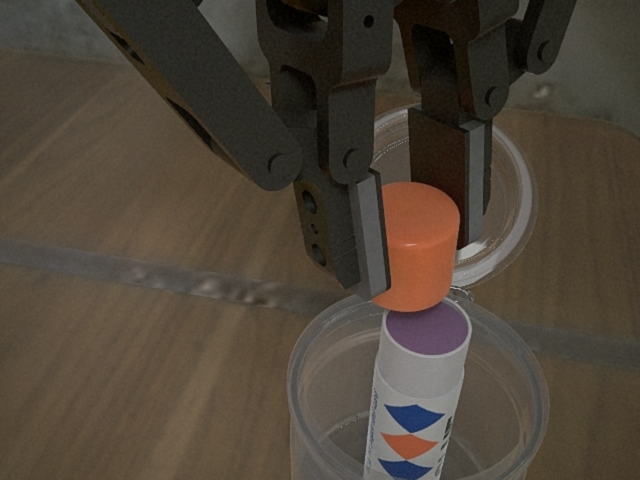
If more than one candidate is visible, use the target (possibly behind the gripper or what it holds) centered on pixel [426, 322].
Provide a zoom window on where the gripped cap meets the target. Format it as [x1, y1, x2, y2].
[280, 190, 490, 400]
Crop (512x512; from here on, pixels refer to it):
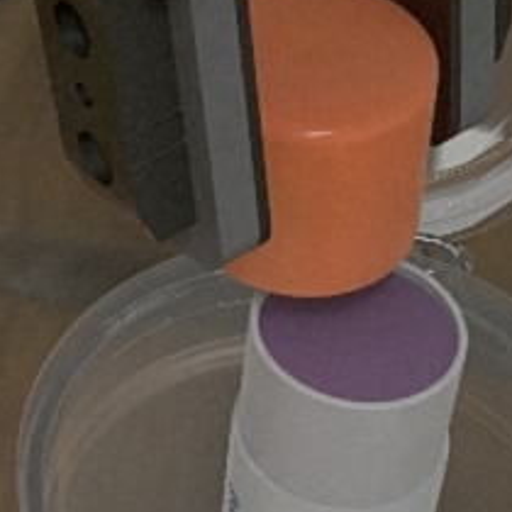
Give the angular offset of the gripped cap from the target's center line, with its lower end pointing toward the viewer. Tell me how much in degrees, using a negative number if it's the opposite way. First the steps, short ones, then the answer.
If it were straight, the gripped cap would be seen about 47° from end-on
It's seen about 44° from end-on
Its back end leans 47 - 44 = 3° toward the viewer, so its lower end points away from the viewer
Final answer: -3
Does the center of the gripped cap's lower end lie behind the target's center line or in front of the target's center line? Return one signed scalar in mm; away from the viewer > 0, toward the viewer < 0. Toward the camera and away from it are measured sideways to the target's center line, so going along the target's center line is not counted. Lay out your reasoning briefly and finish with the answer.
Lower end at (302, 210), target at (357, 323)
Gap along the axis ≈ 6.3 mm
Pushed straight on, it lands at (297, 248)
Its miss has a component of 64.7 px away from the viewer
Scale that way ≈ 6.03 px/mm
Offset = 64.7 / 6.03 = 10.7 mm
Final answer: 10.7
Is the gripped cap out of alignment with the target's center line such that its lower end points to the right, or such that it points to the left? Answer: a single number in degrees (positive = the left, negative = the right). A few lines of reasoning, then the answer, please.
Lower end at (302, 210)
20 mm back along its center line: (311, 84)
If it were straight, that would be at (319, 78)
The difference has a component of 6.5 px to the left
At about 9.14 px/mm, that's 6.5 / 9.14 = 0.7 mm
Its back end leans asin(0.7 / 20) = 2° that way, so its lower end points to the right
Final answer: -2
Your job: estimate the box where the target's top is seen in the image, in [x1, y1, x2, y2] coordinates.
[248, 247, 466, 408]
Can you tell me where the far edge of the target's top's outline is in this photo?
(367, 248)
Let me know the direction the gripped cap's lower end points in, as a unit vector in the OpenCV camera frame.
[0.03, 0.73, 0.68]
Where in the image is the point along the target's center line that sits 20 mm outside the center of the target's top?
(379, 196)
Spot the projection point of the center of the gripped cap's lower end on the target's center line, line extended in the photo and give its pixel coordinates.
(364, 285)
